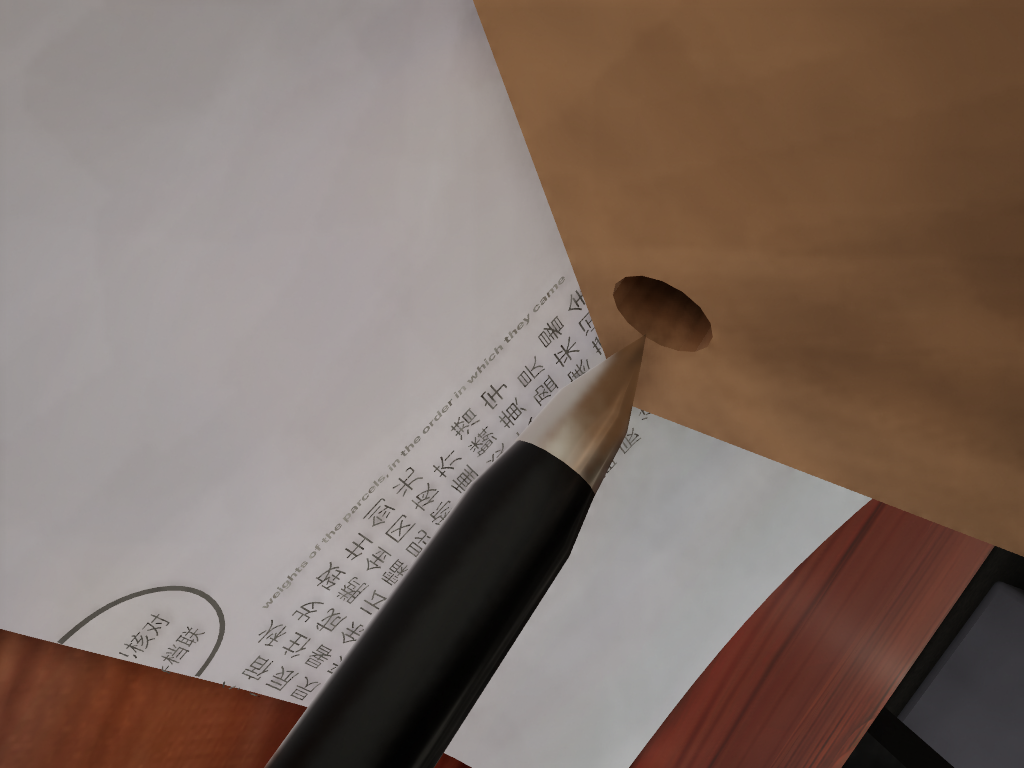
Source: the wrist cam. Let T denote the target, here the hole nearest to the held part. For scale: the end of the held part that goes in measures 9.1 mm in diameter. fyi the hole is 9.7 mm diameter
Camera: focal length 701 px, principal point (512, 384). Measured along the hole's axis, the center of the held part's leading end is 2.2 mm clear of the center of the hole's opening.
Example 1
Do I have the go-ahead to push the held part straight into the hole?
Yes. It's lined up and straight, so guide it straight in.
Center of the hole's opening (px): (661, 315)
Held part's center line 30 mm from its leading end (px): (445, 629)
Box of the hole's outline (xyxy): [612, 276, 712, 351]
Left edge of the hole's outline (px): (614, 285)
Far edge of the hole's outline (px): (646, 337)
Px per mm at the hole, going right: 11.3
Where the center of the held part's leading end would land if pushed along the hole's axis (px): (658, 315)
